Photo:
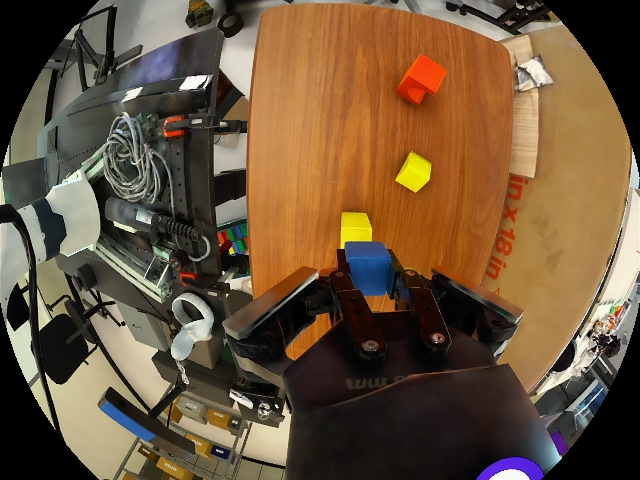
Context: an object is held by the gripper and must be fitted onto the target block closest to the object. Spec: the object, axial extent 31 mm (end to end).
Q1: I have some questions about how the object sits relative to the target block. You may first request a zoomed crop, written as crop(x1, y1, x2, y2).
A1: crop(330, 200, 430, 300)
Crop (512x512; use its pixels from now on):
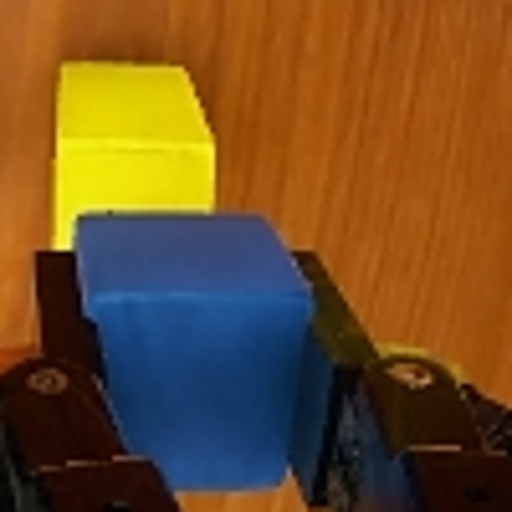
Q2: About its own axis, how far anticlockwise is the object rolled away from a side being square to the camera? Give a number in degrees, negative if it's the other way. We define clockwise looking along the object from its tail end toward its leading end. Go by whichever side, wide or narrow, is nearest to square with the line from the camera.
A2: -20
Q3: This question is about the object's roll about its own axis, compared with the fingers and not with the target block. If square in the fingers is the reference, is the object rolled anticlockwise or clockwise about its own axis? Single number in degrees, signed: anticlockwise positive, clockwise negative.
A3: -1
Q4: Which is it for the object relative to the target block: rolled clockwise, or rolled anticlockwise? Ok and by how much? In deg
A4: clockwise, 1°
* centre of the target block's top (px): (133, 218)
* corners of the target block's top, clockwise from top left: (55, 140), (218, 144), (206, 293), (52, 289)
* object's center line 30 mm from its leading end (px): (192, 397)
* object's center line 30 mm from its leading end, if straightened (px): (177, 398)
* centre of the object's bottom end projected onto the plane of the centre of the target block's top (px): (149, 216)
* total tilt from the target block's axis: 4°
